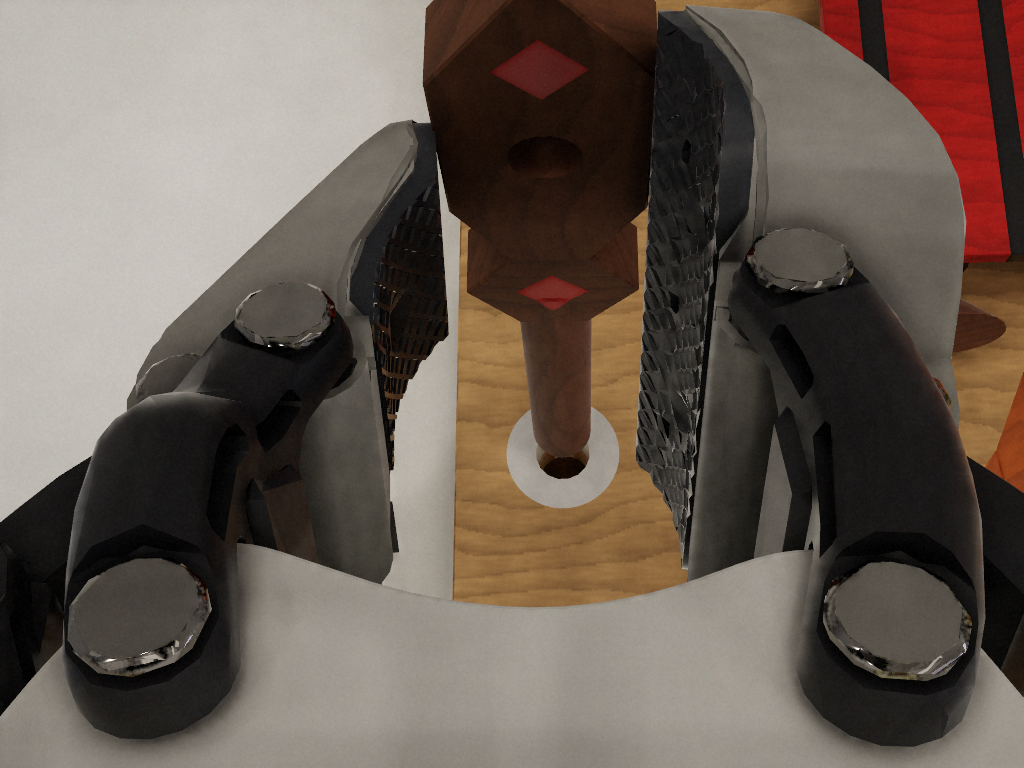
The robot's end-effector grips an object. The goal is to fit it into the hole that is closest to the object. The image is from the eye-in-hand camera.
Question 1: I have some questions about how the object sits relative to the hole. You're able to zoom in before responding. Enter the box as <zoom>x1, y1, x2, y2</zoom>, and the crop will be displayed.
<zoom>470, 310, 700, 540</zoom>
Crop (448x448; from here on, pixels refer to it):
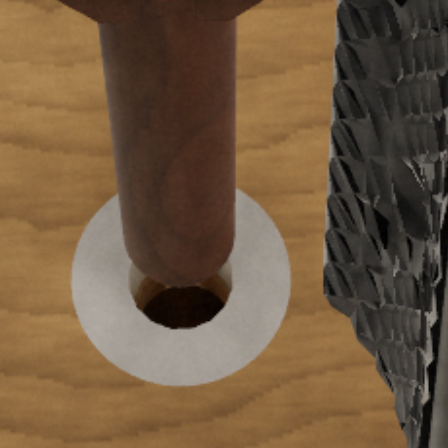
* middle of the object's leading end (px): (179, 246)
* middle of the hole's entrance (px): (180, 278)
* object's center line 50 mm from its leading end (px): (168, 40)
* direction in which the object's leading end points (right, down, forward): [0.06, 0.37, 0.93]
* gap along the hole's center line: 22.9 mm
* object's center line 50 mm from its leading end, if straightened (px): (164, 75)
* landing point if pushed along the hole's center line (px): (185, 303)
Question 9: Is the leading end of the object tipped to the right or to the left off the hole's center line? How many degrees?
0 degrees
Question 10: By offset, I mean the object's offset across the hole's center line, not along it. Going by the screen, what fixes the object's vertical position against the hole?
Bring it higher
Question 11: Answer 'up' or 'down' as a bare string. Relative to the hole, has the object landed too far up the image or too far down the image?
down
